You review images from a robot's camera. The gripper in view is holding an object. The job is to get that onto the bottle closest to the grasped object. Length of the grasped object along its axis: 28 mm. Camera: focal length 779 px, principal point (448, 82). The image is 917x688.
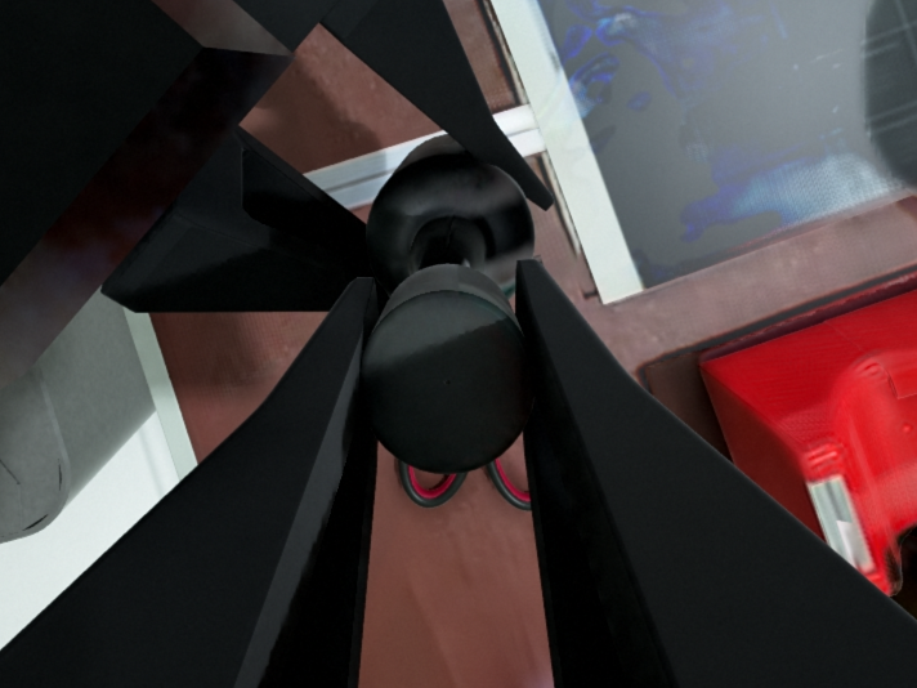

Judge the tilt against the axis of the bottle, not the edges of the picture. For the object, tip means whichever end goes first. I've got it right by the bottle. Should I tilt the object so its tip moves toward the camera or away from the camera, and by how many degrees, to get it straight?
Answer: Tip toward the camera, 9°
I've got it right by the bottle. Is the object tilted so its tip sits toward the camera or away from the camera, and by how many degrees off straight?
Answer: Tip away from the camera, 9°
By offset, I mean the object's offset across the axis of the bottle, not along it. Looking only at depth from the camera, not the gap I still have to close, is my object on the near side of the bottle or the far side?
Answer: It's on the far side.
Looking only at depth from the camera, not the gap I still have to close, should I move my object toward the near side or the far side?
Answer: Toward the near side.
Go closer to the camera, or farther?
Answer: Closer.
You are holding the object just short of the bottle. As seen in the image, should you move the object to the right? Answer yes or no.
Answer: No
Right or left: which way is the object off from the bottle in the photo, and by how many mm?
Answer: Right, 2 mm
